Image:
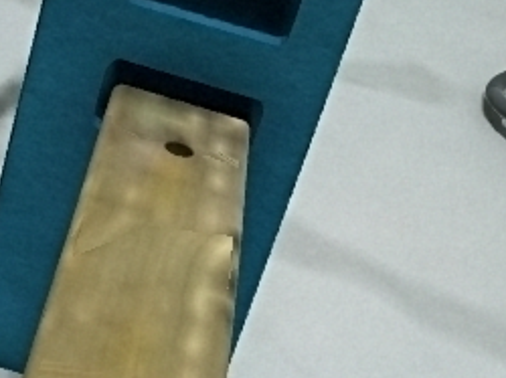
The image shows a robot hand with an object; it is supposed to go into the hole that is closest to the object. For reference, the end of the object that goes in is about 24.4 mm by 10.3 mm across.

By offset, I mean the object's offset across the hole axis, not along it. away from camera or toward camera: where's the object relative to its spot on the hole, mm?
toward camera, 2.2 mm
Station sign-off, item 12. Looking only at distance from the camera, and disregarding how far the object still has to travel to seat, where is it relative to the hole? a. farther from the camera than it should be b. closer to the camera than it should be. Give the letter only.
b
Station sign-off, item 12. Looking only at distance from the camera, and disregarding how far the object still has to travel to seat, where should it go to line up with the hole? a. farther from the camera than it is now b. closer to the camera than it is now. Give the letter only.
a
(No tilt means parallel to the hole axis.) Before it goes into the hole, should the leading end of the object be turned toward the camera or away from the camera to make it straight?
toward
